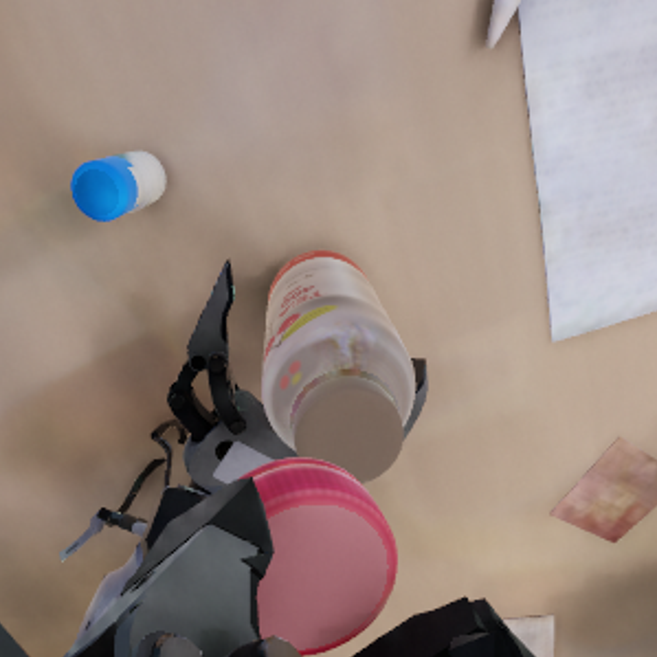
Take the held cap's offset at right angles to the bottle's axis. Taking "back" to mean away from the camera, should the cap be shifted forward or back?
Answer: back

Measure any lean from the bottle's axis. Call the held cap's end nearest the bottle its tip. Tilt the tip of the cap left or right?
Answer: Right

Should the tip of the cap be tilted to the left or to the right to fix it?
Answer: The tip should be tilted to the right.

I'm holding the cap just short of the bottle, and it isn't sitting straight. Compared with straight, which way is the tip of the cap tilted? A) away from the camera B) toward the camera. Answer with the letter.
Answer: A

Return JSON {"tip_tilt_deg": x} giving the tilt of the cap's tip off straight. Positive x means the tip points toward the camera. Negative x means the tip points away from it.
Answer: {"tip_tilt_deg": -9}

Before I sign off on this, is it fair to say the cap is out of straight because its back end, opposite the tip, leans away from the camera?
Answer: No

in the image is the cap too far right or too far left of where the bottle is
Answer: too far left

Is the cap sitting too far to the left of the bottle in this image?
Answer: Yes
